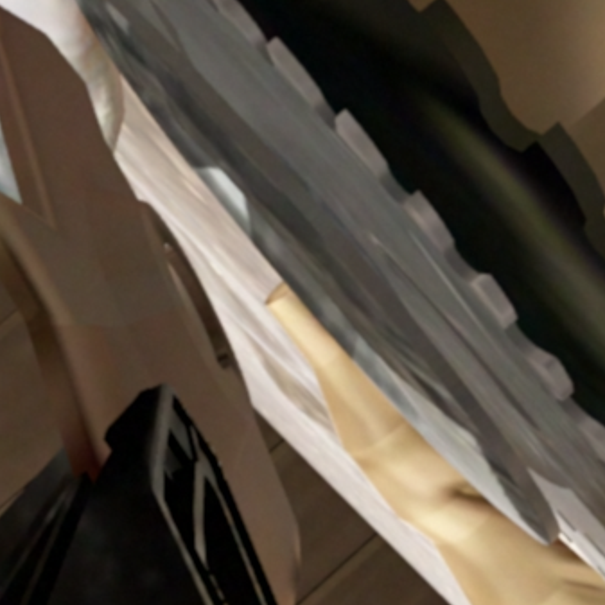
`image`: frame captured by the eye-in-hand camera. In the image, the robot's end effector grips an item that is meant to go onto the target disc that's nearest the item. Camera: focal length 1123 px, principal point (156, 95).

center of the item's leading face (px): (197, 308)
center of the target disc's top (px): (295, 283)
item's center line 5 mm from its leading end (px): (169, 322)
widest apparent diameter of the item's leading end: 263 px
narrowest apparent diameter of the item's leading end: 37 px
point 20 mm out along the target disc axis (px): (181, 382)
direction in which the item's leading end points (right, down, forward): [0.88, -0.46, -0.09]
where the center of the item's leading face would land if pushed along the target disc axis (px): (259, 254)
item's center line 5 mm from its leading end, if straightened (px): (173, 329)
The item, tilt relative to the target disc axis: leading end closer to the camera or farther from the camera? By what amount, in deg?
closer, 6 deg
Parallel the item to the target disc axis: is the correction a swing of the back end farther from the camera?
no
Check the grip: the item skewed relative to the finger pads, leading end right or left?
right
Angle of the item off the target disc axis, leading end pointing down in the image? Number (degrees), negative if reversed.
14
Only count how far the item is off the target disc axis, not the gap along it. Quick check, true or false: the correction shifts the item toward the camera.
True
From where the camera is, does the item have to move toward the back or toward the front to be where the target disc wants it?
front
